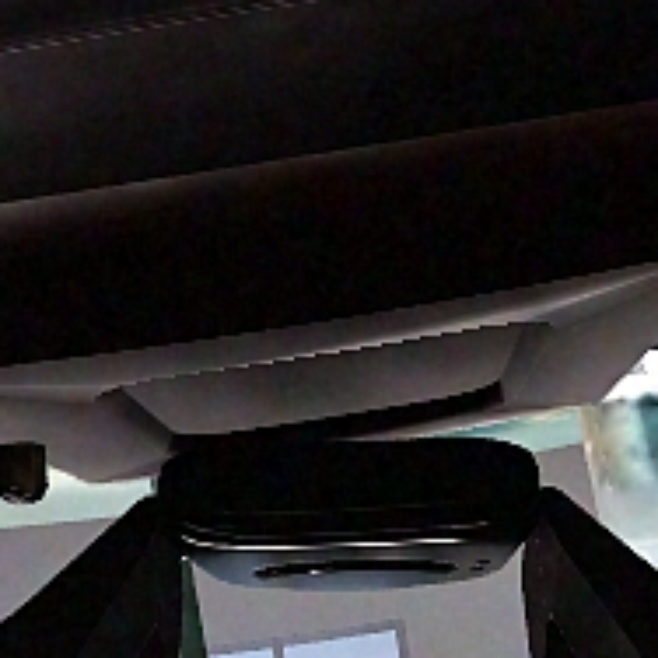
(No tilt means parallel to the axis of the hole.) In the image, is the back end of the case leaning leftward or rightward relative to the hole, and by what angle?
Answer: Leftward, 8°
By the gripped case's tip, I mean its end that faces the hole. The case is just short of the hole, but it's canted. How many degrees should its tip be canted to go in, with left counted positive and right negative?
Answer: +8°
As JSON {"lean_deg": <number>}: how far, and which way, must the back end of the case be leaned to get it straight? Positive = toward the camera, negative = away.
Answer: {"lean_deg": -5}
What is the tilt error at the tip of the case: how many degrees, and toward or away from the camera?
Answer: 5° away from the camera
